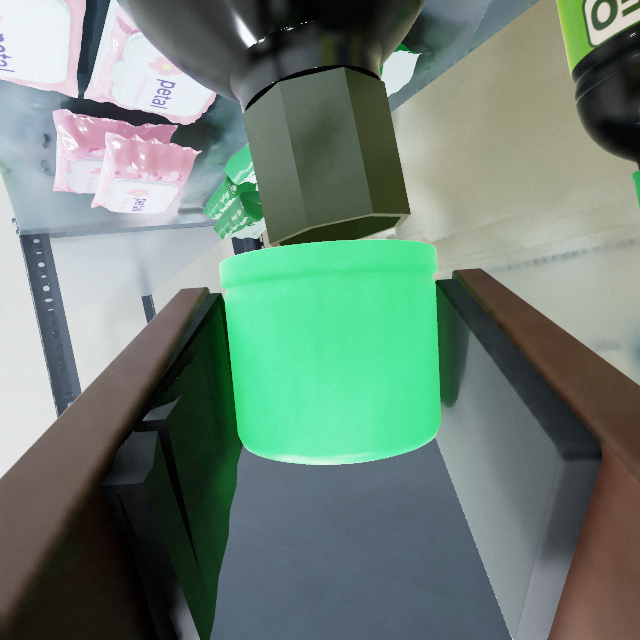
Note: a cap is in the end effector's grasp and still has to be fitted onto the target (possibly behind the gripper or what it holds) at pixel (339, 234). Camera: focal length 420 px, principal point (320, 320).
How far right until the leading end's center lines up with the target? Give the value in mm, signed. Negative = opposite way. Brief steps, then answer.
Leading end at (327, 258), target at (339, 234)
Gap along the axis ≈ 4.9 mm
Pushed straight on, it lands at (320, 225)
Its miss has a component of 17.3 px left
Scale that way ≈ 6.36 px/mm
Offset = 17.3 / 6.36 = 2.7 mm
=> 2.7
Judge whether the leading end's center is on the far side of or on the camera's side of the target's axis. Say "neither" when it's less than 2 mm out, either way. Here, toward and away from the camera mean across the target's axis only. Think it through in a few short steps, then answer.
Leading end at (327, 258), target at (339, 234)
Gap along the axis ≈ 4.9 mm
Pushed straight on, it lands at (320, 225)
Its miss has a component of 13.5 px towards the camera
Scale that way ≈ 1.09 px/mm
Offset = 13.5 / 1.09 = 12.4 mm
=> camera's side
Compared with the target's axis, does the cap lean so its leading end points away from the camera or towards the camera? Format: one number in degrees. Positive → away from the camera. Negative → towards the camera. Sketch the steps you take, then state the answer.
If it were straight, the cap would be seen about 84° from end-on
It's seen about 83° from end-on
Its back end leans 84 - 83 = 1° towards the camera, so its leading end points away from the camera
=> 1
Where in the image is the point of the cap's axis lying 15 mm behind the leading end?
(334, 362)
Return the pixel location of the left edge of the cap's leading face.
(223, 266)
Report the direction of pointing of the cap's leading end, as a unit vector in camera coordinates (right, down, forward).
[-0.07, -1.00, -0.02]
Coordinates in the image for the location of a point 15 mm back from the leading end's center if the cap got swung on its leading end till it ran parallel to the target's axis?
(348, 360)
